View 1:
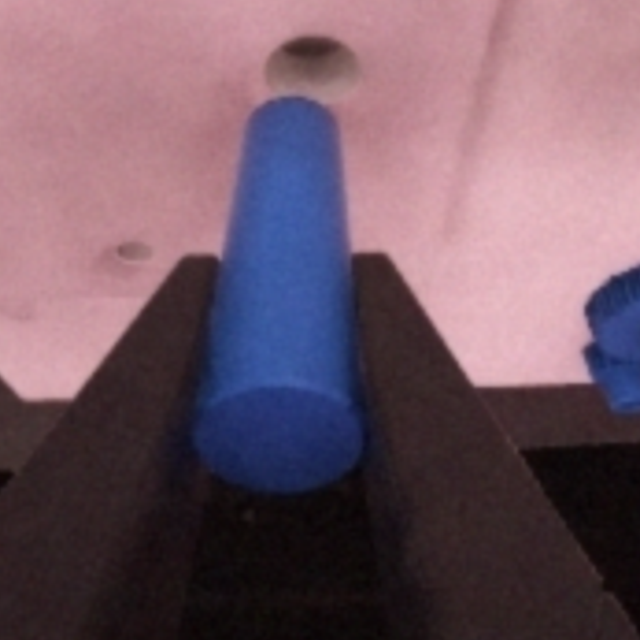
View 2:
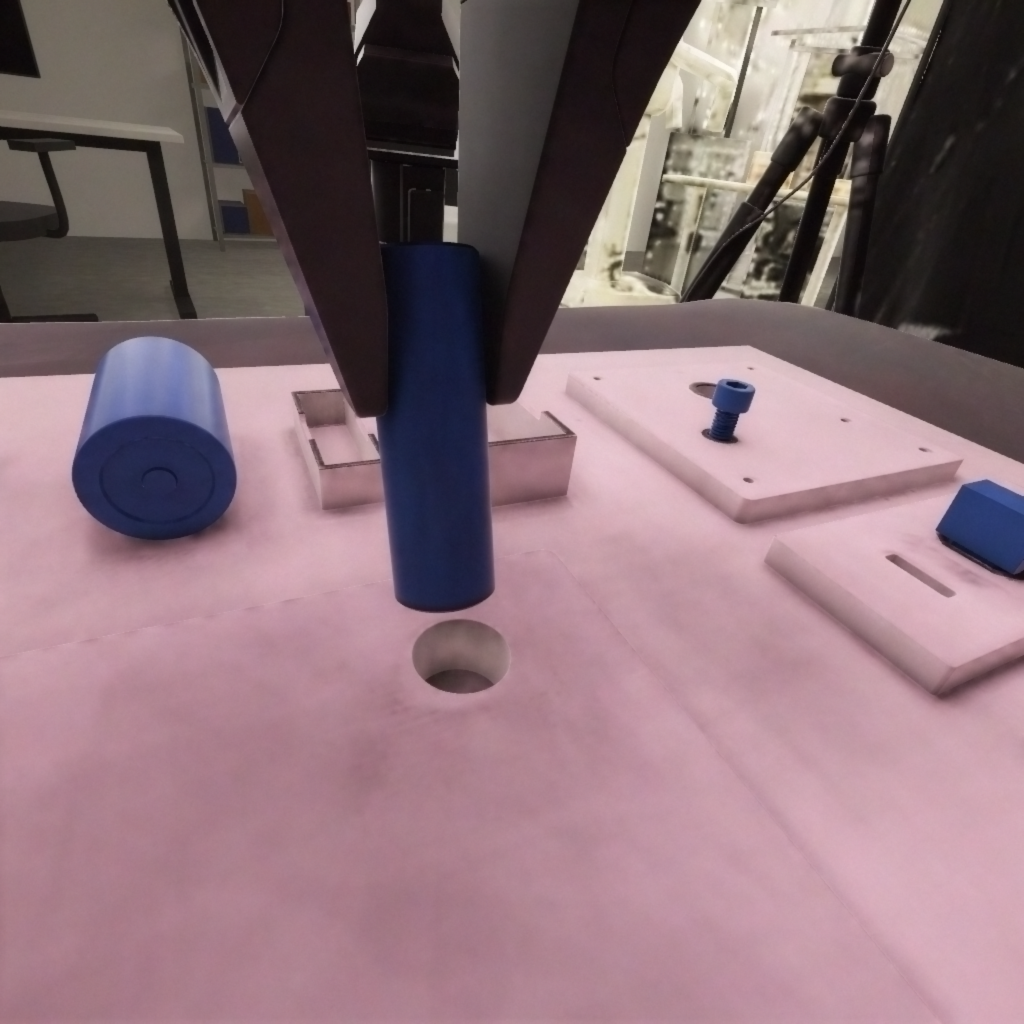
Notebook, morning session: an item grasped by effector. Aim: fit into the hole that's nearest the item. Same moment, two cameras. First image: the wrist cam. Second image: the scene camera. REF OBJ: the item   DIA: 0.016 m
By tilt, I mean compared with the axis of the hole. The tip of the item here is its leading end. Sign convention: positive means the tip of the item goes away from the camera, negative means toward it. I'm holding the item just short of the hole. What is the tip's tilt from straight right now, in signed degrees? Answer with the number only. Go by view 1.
17.4
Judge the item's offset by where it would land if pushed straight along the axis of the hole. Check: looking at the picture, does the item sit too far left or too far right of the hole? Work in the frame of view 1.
Too far left
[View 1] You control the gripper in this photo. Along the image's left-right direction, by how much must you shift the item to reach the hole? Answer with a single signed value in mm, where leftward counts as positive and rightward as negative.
-3.6 mm
